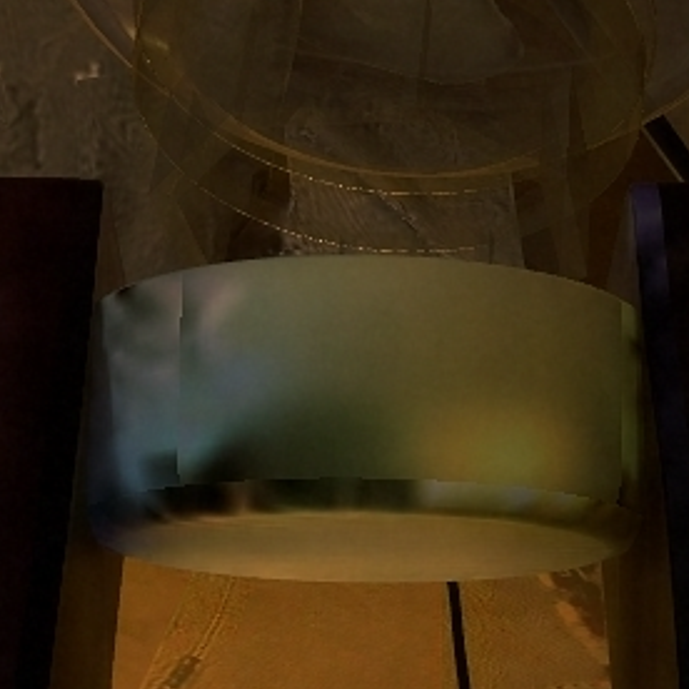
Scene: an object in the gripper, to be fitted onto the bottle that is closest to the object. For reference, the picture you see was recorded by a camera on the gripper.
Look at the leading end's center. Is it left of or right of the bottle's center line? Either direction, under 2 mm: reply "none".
none

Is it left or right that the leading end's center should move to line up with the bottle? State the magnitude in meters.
Left, 0.0003 m

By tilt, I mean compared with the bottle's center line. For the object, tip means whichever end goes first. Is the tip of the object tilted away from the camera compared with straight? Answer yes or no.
no

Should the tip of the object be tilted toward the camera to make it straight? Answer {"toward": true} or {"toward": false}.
{"toward": false}

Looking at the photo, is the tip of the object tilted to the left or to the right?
To the left.

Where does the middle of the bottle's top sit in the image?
[371, 235]

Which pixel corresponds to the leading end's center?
[366, 335]

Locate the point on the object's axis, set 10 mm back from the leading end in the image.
[363, 530]

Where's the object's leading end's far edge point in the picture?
[352, 397]

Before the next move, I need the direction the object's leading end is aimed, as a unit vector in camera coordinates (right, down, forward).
[0.01, -0.94, 0.33]

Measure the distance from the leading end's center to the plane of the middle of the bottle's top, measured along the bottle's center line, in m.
0.0062 m

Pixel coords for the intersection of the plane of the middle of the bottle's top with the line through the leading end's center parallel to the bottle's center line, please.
[377, 236]

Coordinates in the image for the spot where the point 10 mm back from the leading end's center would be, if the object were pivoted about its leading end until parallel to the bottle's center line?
[346, 512]
